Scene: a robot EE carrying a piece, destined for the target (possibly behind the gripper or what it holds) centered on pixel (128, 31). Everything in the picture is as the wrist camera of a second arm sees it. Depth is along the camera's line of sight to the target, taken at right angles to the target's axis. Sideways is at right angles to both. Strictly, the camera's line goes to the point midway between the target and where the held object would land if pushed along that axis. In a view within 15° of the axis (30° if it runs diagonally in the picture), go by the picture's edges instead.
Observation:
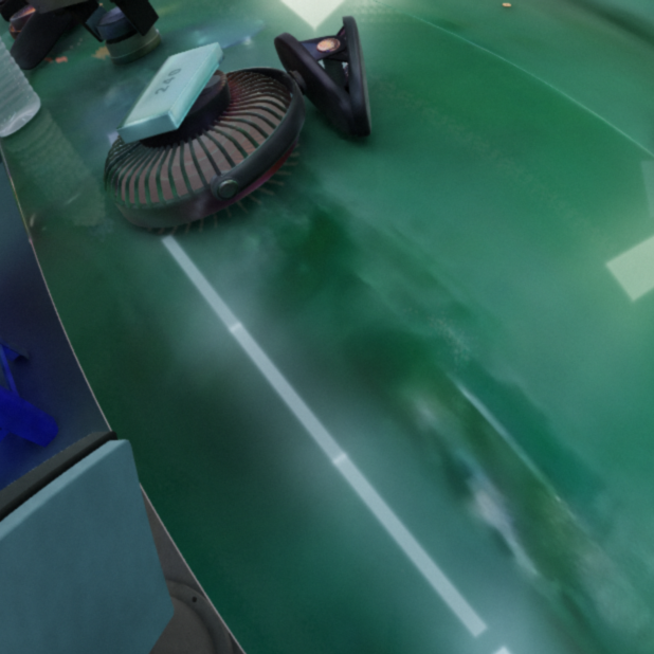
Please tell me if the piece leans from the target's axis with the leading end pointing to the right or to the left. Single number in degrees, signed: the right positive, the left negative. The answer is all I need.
0
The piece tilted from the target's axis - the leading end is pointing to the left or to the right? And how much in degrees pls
0 degrees
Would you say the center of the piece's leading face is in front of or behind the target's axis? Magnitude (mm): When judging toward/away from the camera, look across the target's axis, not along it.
Hard to tell from this view: probably between 8.0 mm in front and 12.0 mm behind. I'd look again from closer, or from another side.
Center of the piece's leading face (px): (127, 24)
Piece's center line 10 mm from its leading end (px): (124, 18)
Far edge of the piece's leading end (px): (124, 18)
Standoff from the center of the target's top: 8.4 mm
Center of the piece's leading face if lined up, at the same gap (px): (125, 25)
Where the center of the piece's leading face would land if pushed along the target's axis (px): (129, 30)
